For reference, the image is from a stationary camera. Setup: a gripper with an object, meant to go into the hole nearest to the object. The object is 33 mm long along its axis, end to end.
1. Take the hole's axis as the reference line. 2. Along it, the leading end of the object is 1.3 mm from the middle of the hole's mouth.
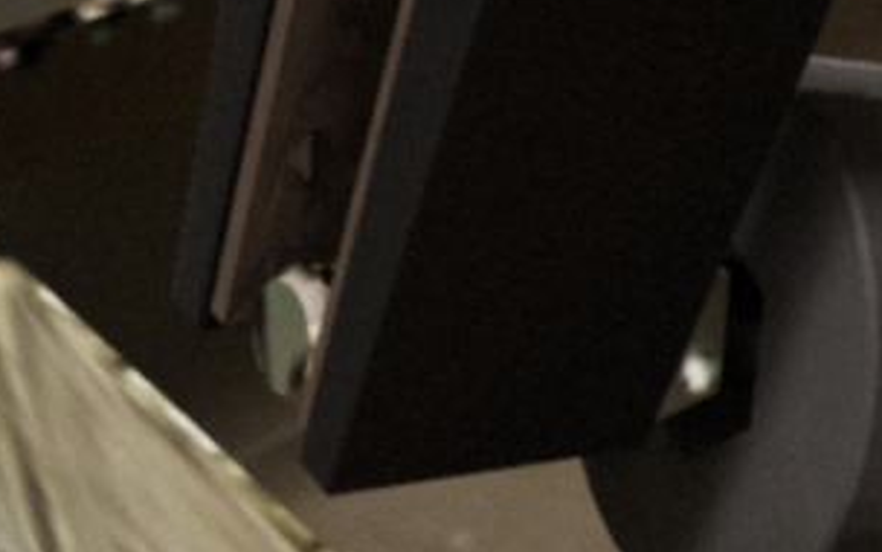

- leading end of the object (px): [666, 313]
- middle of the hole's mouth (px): [697, 337]
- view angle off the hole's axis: 58°
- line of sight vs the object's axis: 50°
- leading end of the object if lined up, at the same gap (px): [683, 337]
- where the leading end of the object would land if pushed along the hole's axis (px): [680, 313]
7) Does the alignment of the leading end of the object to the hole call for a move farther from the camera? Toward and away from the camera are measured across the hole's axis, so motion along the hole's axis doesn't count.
no
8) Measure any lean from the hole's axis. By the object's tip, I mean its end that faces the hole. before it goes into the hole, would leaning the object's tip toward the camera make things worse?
no
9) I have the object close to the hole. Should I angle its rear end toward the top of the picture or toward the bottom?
Top
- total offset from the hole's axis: 3.2 mm
